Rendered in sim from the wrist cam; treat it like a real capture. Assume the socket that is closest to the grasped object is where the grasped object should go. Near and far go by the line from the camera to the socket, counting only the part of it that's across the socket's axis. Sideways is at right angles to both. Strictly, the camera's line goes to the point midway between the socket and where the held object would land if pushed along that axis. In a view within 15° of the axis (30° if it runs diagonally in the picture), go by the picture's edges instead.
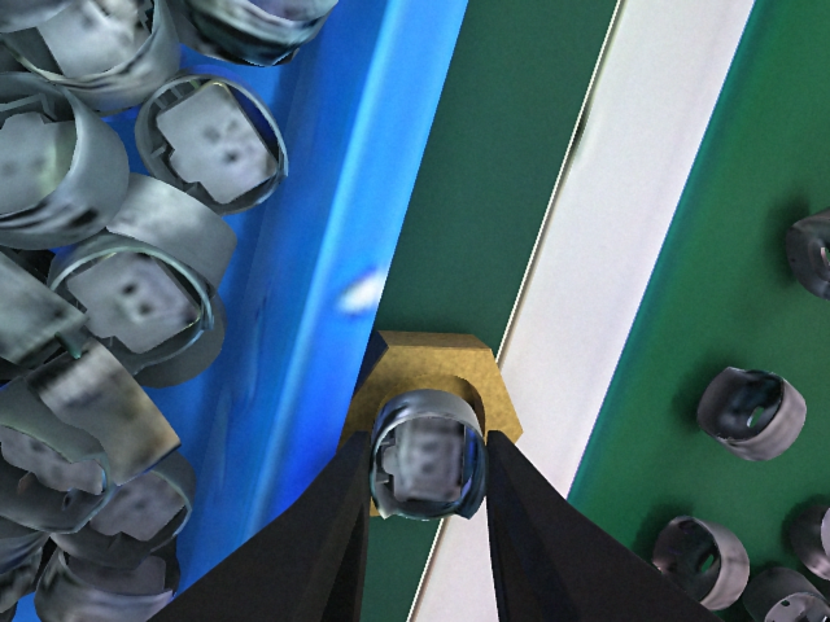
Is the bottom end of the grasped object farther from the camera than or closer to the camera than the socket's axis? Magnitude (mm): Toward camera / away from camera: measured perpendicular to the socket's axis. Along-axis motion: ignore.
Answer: 5.3 mm closer

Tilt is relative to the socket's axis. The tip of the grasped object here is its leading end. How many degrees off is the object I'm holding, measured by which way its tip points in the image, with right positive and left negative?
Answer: 11°

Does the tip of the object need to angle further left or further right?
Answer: Further left

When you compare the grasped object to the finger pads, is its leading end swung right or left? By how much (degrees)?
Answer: 3 deg left

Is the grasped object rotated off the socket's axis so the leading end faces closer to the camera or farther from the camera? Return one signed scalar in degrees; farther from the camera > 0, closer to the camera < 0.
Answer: 7

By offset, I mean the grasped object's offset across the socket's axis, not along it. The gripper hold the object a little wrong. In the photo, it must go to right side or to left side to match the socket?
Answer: Right side

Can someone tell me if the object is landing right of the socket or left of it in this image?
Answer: It's landing left of it.
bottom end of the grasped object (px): [425, 445]
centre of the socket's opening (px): [430, 434]
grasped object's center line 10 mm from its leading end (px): [428, 468]
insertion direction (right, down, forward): [-0.26, -0.24, 0.93]
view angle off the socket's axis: 32 deg
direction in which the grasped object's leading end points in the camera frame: [-0.04, -0.23, 0.97]
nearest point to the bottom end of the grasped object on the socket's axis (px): [444, 457]
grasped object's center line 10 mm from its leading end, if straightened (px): [438, 468]
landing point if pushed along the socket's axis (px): [412, 423]
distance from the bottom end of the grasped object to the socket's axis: 5.8 mm
